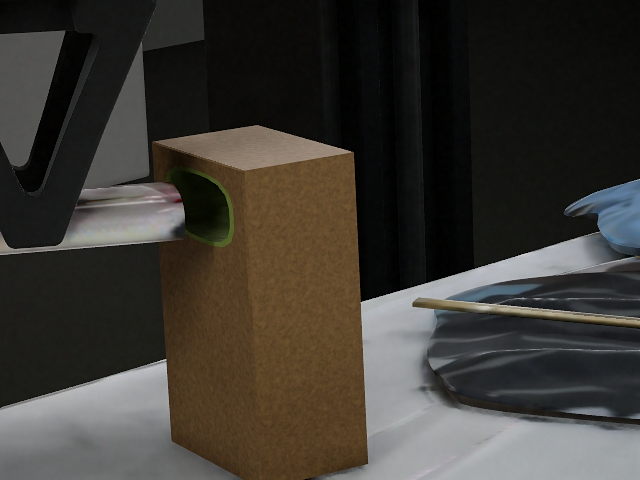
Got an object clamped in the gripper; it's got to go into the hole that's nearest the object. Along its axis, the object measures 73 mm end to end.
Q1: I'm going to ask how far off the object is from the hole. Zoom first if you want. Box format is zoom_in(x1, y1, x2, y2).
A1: zoom_in(60, 90, 280, 310)
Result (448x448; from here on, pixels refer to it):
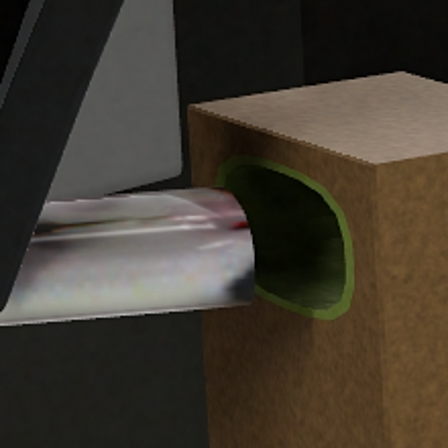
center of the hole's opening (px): (282, 236)
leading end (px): (236, 244)
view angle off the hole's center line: 64°
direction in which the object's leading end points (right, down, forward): [0.98, -0.08, 0.20]
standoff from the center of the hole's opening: 7.3 mm
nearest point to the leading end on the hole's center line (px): (235, 244)
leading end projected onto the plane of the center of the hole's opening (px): (283, 236)

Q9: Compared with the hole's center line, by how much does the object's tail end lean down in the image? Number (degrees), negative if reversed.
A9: -5

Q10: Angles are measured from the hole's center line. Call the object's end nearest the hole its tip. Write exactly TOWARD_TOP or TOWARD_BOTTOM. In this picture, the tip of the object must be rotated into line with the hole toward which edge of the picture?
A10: TOWARD_TOP

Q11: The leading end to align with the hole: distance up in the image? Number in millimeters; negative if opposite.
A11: 0.0

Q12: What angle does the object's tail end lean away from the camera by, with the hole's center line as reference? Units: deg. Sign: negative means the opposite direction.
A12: 18

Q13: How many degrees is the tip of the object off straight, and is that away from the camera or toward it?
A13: 18°, toward the camera
